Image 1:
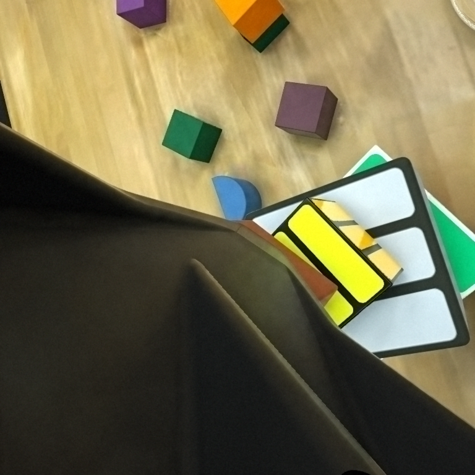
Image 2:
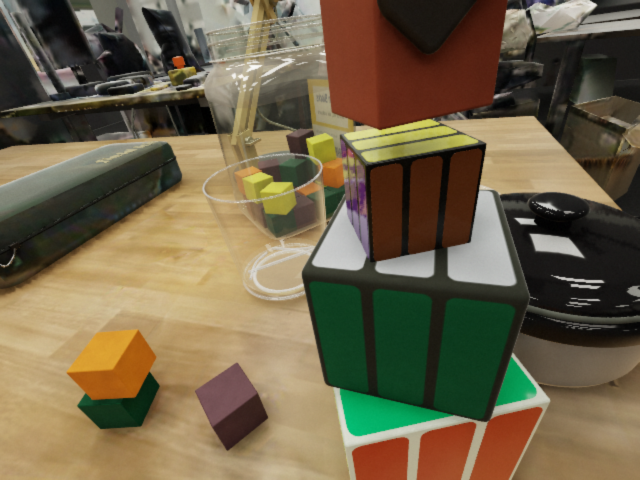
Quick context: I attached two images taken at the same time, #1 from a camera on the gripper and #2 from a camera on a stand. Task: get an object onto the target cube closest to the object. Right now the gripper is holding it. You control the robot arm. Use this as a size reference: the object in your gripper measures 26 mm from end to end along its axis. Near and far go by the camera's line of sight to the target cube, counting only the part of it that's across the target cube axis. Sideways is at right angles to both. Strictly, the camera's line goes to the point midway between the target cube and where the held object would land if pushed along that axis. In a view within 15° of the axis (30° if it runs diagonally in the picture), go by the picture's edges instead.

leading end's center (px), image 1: (263, 294)
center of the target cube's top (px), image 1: (306, 278)
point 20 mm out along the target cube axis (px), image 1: (275, 292)
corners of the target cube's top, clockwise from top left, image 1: (306, 196), (393, 284), (305, 359), (233, 273)
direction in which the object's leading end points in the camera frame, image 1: [0.45, -0.03, 0.89]
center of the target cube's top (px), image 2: (403, 137)
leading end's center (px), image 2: (403, 109)
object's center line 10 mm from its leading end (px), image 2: (403, 59)
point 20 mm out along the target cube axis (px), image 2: (404, 48)
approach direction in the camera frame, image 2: [0.13, 0.83, 0.54]
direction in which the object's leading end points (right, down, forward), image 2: [0.13, 0.84, 0.52]
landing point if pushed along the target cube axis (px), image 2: (402, 147)
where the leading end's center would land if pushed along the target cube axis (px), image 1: (277, 288)

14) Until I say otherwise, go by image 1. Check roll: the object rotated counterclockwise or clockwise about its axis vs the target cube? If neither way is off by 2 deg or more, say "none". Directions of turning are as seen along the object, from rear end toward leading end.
counterclockwise

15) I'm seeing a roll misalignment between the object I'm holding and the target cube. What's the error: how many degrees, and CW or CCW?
10° CCW

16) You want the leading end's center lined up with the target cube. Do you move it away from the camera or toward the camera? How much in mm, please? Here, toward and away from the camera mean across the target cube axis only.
8.2 mm toward

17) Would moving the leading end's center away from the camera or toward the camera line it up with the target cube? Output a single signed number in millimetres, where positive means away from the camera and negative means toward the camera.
-8.2

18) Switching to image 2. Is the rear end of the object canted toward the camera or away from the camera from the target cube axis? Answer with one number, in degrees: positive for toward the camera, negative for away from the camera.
-1

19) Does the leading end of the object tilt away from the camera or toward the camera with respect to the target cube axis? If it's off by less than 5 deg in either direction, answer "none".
none
